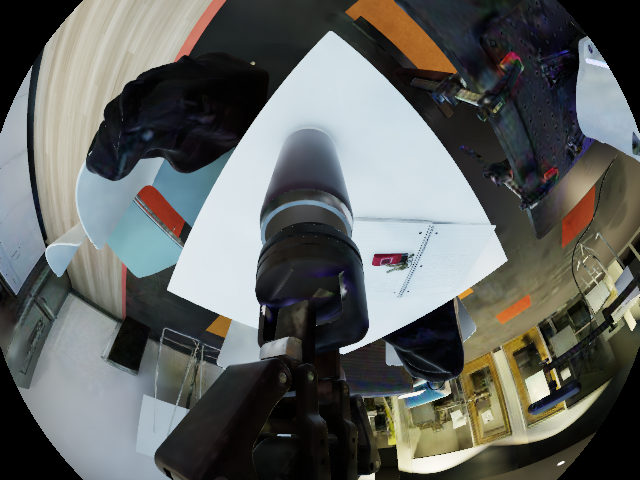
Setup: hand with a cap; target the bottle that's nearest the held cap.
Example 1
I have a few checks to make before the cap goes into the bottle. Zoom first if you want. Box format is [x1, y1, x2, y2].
[230, 170, 420, 360]
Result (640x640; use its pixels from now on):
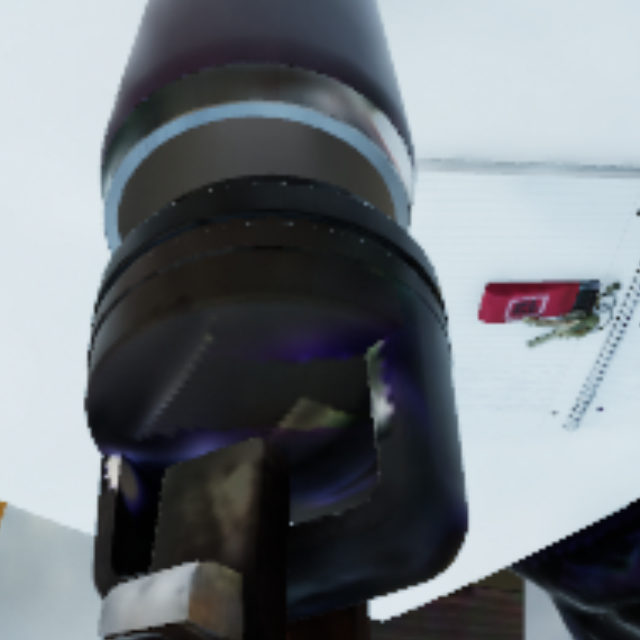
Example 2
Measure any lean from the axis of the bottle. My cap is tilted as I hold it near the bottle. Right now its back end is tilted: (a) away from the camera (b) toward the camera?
b
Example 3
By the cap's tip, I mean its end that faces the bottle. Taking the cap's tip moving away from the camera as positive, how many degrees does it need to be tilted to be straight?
-3°
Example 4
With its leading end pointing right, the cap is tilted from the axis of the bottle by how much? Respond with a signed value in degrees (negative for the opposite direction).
0
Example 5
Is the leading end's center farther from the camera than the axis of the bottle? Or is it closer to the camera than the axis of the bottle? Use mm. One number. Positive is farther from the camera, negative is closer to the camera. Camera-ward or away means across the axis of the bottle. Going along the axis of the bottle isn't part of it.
0
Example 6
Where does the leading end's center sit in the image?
[270, 300]
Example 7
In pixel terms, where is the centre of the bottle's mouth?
[256, 233]
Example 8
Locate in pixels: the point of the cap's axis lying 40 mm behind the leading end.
[270, 441]
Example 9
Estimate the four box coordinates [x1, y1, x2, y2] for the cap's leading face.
[119, 174, 420, 396]
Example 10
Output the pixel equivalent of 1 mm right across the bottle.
4.0
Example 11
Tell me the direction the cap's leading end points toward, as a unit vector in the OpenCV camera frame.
[-0.03, -0.62, 0.78]
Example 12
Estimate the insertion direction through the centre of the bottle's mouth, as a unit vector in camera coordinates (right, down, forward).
[-0.03, -0.67, 0.75]
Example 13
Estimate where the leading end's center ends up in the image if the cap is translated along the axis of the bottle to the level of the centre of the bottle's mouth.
[269, 234]
